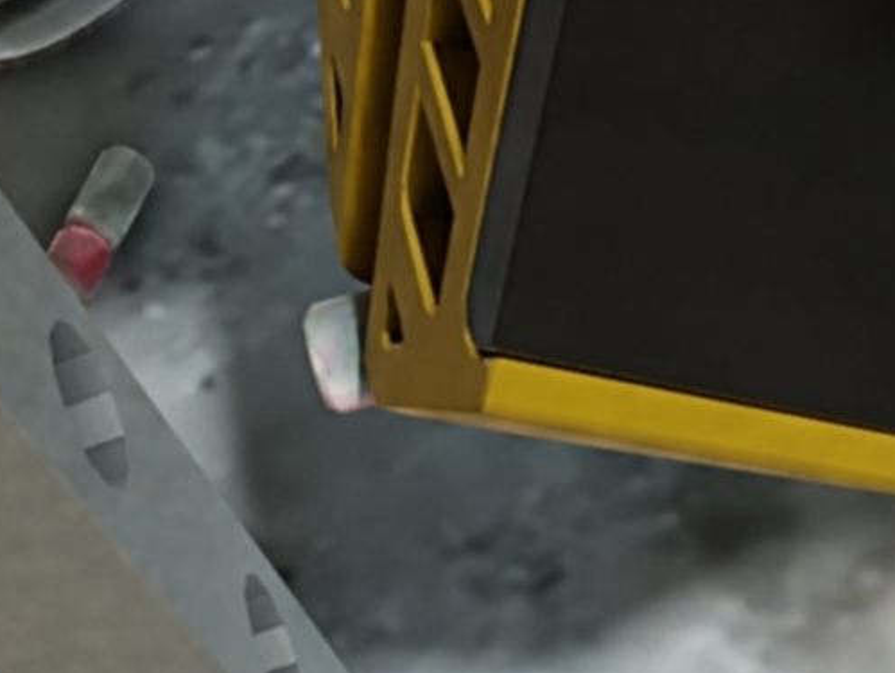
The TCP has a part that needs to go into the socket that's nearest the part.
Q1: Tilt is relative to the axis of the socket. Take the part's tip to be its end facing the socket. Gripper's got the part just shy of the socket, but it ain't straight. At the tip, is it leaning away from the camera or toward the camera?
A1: Toward
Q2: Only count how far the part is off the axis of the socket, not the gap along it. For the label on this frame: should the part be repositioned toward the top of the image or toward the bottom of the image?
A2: Top
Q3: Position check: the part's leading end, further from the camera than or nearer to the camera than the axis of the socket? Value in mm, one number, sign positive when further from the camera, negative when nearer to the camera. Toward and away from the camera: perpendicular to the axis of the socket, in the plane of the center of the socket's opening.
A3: -6
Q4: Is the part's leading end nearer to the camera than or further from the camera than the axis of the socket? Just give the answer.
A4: Nearer
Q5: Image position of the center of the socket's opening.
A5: [90, 404]
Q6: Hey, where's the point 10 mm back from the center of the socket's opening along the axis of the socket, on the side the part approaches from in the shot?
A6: [206, 360]
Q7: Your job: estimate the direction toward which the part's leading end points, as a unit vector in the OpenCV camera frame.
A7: [-0.96, 0.25, 0.11]
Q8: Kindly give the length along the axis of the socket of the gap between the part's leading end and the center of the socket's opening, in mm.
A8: 19
